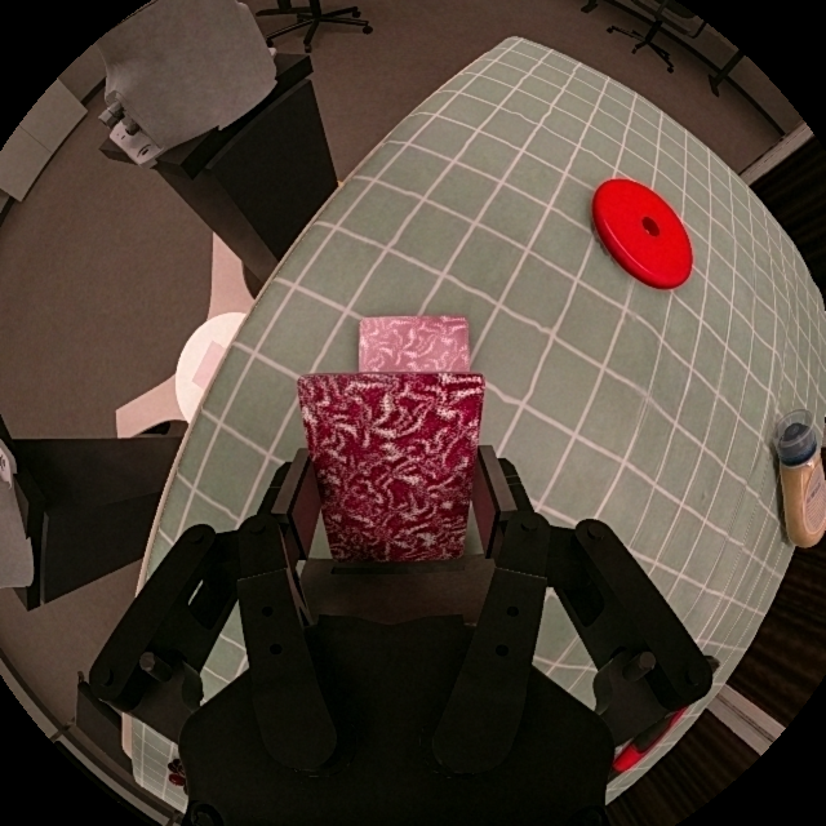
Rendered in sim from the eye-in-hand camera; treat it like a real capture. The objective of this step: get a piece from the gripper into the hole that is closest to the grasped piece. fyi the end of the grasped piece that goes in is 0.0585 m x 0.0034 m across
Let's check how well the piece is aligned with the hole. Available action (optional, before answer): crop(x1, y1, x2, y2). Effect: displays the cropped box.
crop(190, 330, 490, 630)
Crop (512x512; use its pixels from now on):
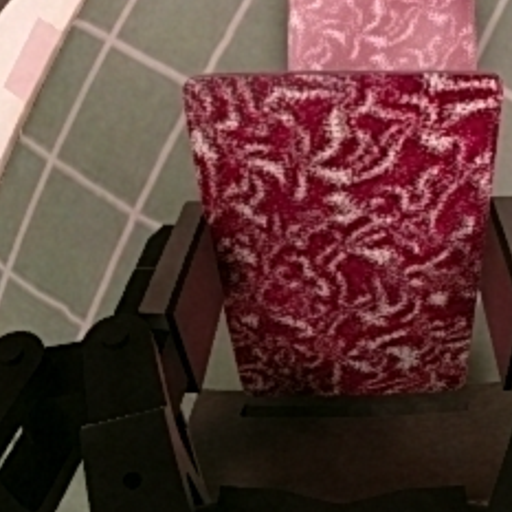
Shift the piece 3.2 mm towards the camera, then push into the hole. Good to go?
No. Tilt the piece's tail end 15 deg away from the camera, pivoting on its leading end. Then make that move, and slide it straight in.
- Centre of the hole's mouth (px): [354, 410]
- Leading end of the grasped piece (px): [355, 392]
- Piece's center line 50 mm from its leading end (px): [348, 244]
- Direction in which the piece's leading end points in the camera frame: [0.00, 0.88, 0.47]
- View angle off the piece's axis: 37 deg
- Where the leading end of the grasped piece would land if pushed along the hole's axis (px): [355, 403]
